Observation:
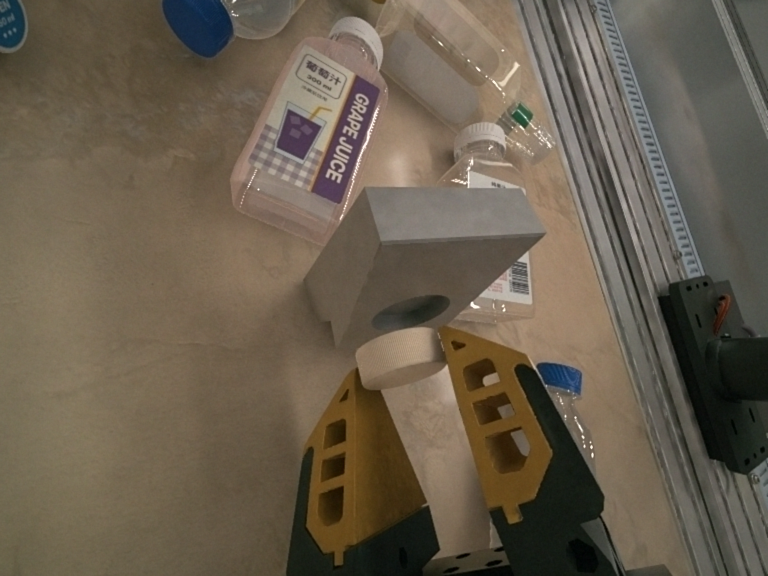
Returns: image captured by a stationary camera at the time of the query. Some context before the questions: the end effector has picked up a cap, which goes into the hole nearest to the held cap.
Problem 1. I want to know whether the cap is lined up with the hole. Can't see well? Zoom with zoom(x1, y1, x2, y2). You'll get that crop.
zoom(280, 220, 470, 410)
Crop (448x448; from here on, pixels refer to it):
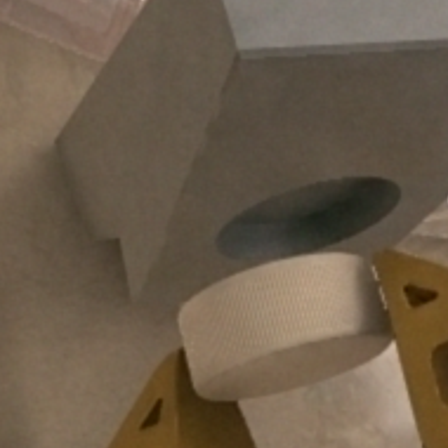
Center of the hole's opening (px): (308, 222)
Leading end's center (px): (276, 296)
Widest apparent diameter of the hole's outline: 195 px
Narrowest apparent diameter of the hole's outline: 65 px
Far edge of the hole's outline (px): (314, 250)
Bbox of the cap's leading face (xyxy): [177, 252, 372, 332]
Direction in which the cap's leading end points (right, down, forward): [-0.24, -0.85, 0.47]
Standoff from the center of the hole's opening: 12.3 mm
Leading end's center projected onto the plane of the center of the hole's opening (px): (258, 233)
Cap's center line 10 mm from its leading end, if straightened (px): (291, 350)
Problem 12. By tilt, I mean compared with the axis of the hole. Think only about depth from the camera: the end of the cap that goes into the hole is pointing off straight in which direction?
Away from the camera
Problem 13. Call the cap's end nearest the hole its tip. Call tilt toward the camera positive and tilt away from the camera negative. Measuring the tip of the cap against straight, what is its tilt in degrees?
-2°
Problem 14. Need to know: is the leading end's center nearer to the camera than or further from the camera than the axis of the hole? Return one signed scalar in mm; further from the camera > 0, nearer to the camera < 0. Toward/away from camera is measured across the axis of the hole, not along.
-1.9
